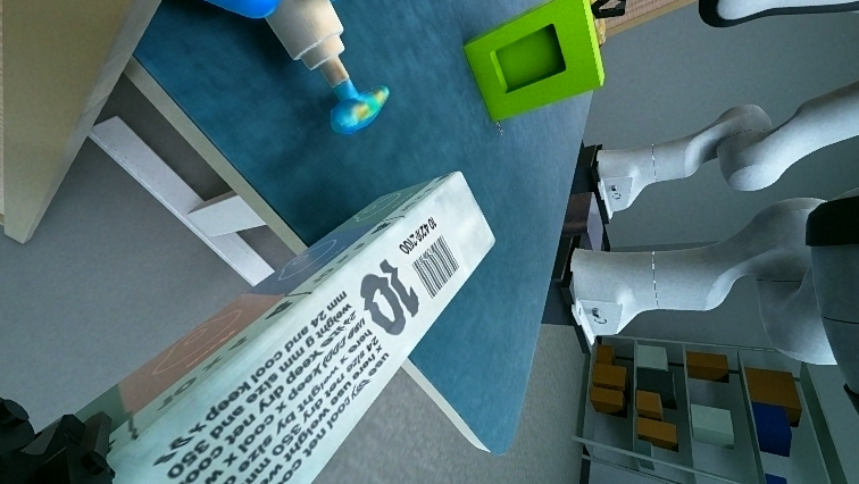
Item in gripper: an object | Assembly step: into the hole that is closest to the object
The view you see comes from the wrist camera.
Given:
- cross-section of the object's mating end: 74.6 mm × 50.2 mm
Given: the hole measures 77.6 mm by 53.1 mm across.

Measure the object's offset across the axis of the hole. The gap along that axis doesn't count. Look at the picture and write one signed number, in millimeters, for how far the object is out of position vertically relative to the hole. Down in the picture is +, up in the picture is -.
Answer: +2 mm

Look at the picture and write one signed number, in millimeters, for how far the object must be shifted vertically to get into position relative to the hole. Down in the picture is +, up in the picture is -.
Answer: -2 mm

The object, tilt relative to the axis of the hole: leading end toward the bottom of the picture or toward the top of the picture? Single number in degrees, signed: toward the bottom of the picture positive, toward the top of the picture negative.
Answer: 6

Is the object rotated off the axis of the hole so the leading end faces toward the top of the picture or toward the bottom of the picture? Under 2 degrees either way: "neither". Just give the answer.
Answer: Down

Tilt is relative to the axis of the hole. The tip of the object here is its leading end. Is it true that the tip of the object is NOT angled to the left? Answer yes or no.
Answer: yes

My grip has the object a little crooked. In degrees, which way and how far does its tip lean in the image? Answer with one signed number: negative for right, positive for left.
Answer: -10°

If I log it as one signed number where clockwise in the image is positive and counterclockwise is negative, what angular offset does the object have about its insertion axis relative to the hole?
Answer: -6°

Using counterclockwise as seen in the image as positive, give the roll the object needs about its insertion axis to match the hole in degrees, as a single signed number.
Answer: -6

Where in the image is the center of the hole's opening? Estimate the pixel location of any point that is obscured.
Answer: (527, 61)

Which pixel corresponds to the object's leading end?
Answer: (436, 216)

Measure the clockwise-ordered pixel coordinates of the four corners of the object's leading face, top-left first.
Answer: (383, 195), (464, 168), (497, 241), (415, 251)

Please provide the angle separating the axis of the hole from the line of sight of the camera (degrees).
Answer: 20

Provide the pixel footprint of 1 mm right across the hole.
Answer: 0.9

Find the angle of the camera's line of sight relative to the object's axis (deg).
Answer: 46

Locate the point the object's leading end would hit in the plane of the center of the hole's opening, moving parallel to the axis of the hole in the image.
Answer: (529, 64)

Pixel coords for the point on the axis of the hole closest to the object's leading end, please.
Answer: (431, 212)
